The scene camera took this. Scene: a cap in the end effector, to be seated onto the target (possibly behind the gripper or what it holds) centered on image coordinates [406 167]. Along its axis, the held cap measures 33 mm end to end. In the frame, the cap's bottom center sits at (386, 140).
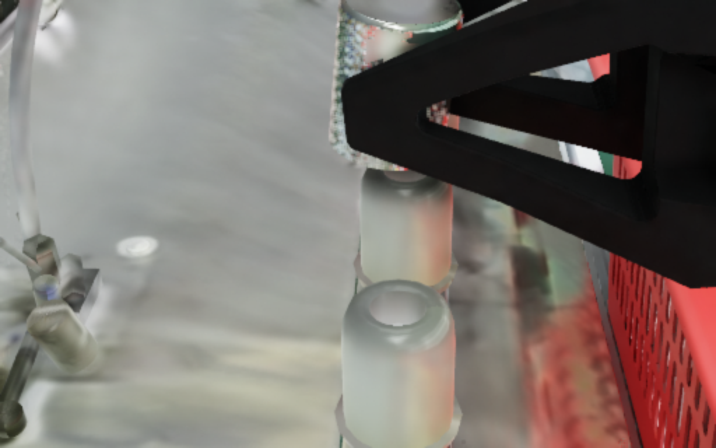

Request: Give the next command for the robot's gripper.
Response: Tilt the cap's upper end 5 deg left, pivoting on its bottom. Shift the cap 4.6 mm right and 2.7 mm closer to the camera. Then push it straight on.
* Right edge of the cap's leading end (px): (444, 146)
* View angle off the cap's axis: 61 deg
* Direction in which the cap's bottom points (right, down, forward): [-0.08, 0.83, 0.56]
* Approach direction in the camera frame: [0.00, 0.84, 0.54]

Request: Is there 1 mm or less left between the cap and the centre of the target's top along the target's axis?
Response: No
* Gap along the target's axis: 5.2 mm
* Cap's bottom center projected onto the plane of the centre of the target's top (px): (386, 161)
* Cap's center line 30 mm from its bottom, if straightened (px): (388, 10)
